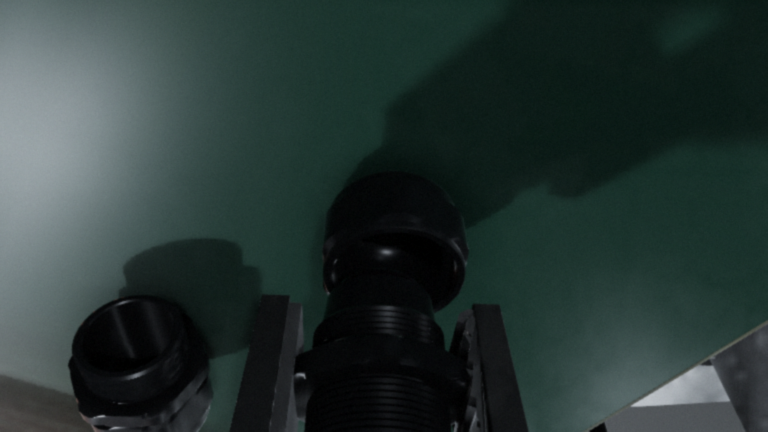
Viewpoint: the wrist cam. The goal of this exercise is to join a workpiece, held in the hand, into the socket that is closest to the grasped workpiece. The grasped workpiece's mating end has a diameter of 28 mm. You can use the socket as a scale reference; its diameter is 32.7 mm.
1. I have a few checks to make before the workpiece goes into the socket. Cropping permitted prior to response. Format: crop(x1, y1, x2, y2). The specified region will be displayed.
crop(240, 152, 520, 432)
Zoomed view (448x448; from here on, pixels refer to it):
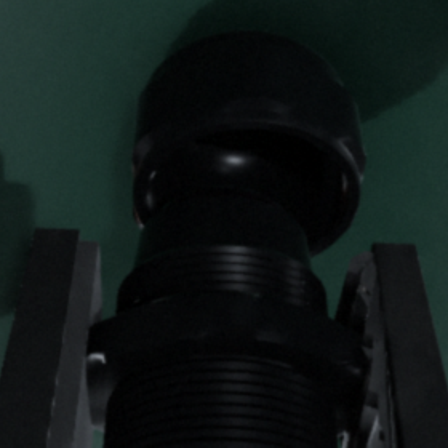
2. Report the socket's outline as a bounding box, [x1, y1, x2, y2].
[148, 131, 345, 264]
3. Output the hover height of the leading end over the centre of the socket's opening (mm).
3 mm
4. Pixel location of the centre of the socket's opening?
[247, 202]
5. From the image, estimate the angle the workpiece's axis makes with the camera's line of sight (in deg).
56 degrees
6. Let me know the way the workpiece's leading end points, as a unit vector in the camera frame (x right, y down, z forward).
[0.00, -0.75, 0.66]
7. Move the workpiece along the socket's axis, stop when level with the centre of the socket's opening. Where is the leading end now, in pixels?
[222, 209]
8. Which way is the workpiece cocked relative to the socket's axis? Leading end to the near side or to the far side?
Near side
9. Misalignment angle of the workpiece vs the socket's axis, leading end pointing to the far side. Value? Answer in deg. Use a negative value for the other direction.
-7
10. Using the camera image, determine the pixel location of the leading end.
[222, 221]
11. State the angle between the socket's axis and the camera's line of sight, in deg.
48 degrees
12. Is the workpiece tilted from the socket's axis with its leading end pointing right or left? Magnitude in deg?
Right, 1 degree
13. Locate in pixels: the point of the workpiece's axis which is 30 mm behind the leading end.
[221, 394]
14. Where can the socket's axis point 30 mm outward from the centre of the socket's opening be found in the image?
[252, 359]
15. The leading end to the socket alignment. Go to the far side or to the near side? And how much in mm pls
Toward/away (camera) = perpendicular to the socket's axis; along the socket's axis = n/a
Near side, 1 mm
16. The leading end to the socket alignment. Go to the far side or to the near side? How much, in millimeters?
Near side, 1 mm
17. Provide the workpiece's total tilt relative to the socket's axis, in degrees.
7 degrees
